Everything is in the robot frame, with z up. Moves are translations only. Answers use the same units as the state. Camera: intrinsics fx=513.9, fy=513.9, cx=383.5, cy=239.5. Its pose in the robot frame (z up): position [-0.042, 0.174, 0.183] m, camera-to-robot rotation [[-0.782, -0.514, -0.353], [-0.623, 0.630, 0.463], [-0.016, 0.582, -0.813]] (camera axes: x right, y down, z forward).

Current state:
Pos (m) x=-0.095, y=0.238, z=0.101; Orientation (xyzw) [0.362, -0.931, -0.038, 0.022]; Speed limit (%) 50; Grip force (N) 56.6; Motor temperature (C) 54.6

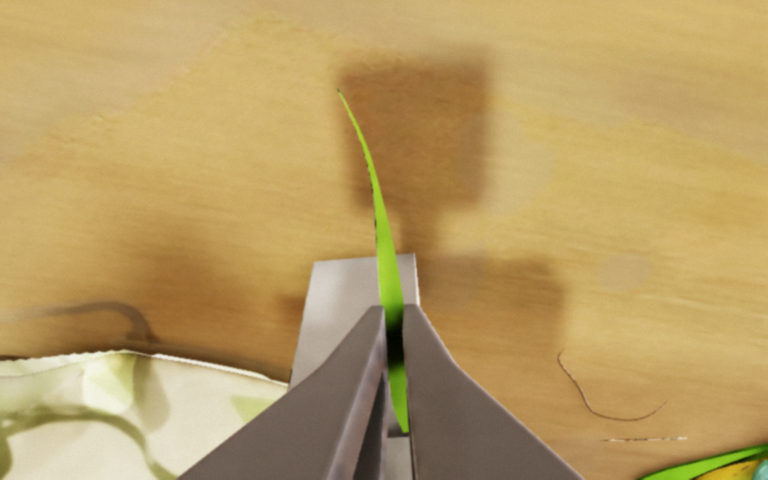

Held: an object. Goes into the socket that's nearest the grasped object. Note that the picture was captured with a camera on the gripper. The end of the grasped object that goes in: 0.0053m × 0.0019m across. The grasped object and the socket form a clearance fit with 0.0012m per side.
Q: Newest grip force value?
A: 56.6 N
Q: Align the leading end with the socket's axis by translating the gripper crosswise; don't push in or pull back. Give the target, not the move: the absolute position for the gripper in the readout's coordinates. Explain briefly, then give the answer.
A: Now at x=-0.095, y=0.238, z=0.101
Move by x=0.002, y=0.002, z=-0.002
x: -0.095 + 0.002 = -0.093
y: 0.238 + 0.002 = 0.240
z: 0.101 - 0.002 = 0.099
Final answer: x=-0.093, y=0.240, z=0.099
